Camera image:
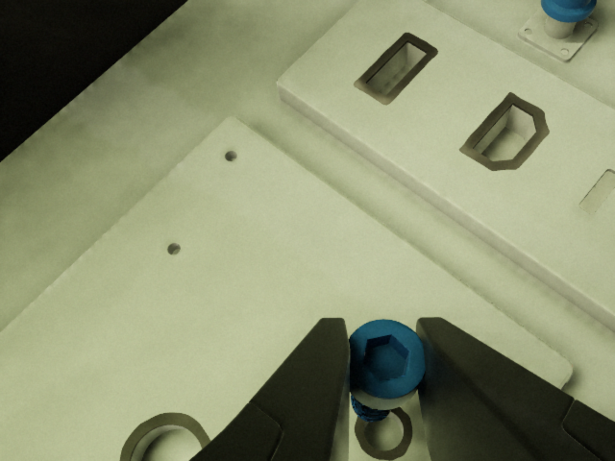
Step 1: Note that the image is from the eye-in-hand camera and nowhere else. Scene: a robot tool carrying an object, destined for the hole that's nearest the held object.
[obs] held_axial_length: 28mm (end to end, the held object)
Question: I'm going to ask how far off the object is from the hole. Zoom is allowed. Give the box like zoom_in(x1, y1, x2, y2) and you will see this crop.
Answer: zoom_in(310, 331, 440, 461)
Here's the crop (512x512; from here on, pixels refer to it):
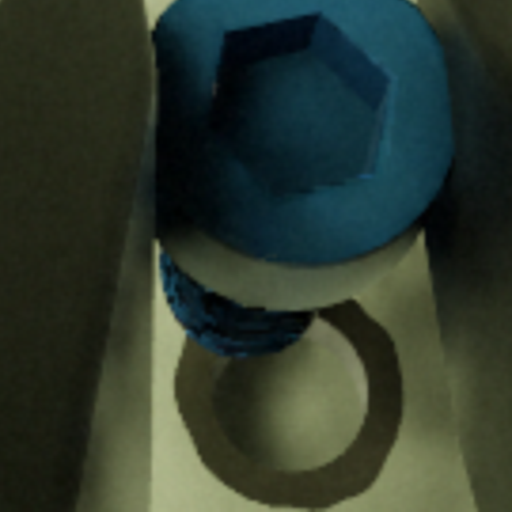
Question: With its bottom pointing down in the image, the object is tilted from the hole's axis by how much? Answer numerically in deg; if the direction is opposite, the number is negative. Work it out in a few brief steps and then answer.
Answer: Bottom at [242, 272]
20 mm back along its center line: [279, 159]
If it were straight, that would be at [241, 190]
The difference has a component of 30.4 px up in the image
At about 23.74 px/mm, that's 30.4 / 23.74 = 1.3 mm
Its tail end leans asin(1.3 / 20) = 4° that way, so its bottom points down in the image
Answer: 4
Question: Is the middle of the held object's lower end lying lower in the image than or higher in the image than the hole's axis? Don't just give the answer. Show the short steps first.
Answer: Bottom at [242, 272], hole at [289, 389]
Gap along the axis ≈ 20.6 mm
Pushed straight in, it lands at [242, 336]
Its miss has a component of 54.0 px up in the image
Scale that way ≈ 18.36 px/mm
Offset = 54.0 / 18.36 = 2.9 mm
Answer: Higher
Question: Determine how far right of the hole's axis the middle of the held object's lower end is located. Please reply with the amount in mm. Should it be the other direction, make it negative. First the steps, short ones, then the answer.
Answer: Bottom at [242, 272], hole at [289, 389]
Gap along the axis ≈ 20.6 mm
Pushed straight in, it lands at [242, 336]
Its miss has a component of 44.0 px left
Scale that way ≈ 17.83 px/mm
Offset = 44.0 / 17.83 = 2.5 mm
Answer: -2.5
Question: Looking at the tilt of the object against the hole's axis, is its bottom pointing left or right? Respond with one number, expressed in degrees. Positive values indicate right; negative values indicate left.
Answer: -5
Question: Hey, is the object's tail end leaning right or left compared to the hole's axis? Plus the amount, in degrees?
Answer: 5 deg right
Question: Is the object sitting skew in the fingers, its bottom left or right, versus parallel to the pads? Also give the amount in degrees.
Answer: 0 deg
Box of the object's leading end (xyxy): [158, 190, 326, 358]
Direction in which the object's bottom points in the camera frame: [0.01, 0.47, 0.88]
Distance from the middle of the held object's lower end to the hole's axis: 3.8 mm
